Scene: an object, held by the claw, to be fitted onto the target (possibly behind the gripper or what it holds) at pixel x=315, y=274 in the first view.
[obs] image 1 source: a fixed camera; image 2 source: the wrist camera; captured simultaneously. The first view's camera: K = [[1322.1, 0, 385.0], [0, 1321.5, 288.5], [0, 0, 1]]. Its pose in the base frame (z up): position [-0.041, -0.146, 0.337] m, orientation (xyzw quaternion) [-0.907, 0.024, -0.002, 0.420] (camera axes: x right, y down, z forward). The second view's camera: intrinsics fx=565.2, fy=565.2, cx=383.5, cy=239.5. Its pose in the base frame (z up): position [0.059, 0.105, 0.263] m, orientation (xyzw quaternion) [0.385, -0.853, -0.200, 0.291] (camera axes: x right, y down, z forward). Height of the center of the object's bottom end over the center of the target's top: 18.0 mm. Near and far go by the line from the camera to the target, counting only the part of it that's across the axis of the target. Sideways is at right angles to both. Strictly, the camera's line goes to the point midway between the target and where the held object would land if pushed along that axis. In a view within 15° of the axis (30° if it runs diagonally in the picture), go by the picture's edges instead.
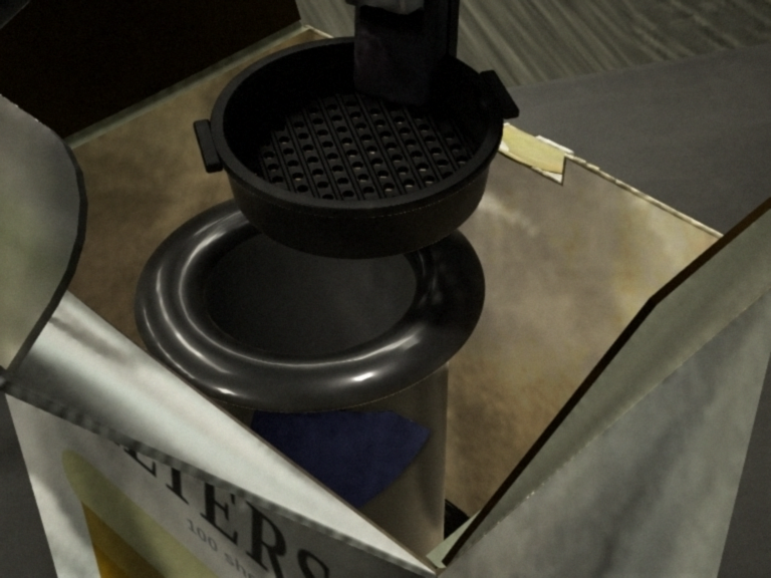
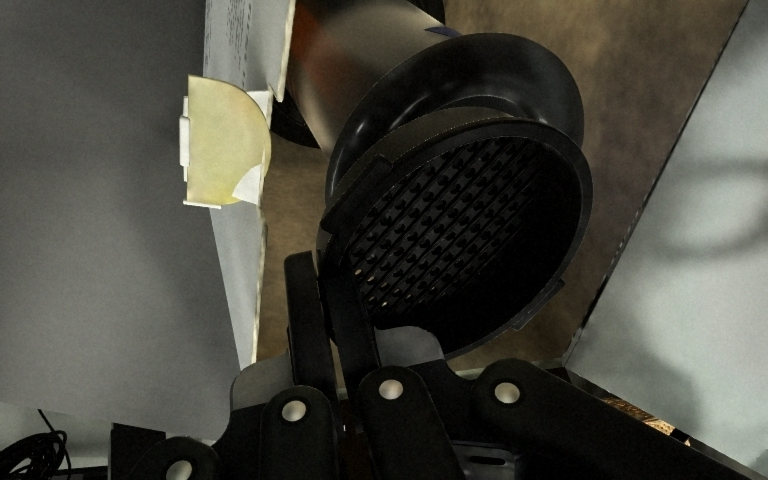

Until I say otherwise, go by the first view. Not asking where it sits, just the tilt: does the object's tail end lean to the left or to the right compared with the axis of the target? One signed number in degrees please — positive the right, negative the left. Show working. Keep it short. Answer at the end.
Leading end at (357, 174)
10 mm back along its center line: (356, 138)
If it were straight, that would be at (356, 138)
The difference has a component of 0.5 px to the left
At about 4.34 px/mm, that's 0.5 / 4.34 = 0.1 mm
Its tail end leans asin(0.1 / 10) = 1° that way, so its leading end points to the right
Final answer: -1

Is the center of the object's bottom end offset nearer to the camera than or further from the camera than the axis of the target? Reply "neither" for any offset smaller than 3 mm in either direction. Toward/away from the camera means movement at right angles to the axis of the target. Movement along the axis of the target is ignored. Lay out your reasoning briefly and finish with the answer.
The first view: leading end at (357, 174), target at (315, 274)
The second view: leading end at (433, 223), target at (465, 178)
Let g be the gap along the axis, d the offset away from the first view's camera, and s the offset to the right in the first view
s ≈ 11.1 mm
In the first view it looks 22.9 mm out along the axis: 0.77 g + 0.64 d - 0.01 s = 22.9
In the second view it looks -13.5 mm across the axis (right is positive): -1.0 d + 0.08 s = -13.5
Solving: g = 17.9 mm, d = 14.4 mm
Final answer: Further
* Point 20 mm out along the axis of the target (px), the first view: (311, 206)
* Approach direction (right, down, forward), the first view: [0.02, 0.76, 0.65]
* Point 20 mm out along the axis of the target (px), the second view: (500, 215)
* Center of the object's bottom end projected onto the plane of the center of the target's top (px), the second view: (407, 187)
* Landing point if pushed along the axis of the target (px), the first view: (360, 234)

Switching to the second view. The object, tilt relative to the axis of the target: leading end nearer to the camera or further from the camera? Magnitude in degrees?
Nearer, 1 degree

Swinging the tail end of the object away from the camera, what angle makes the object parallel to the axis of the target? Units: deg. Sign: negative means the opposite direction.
-1
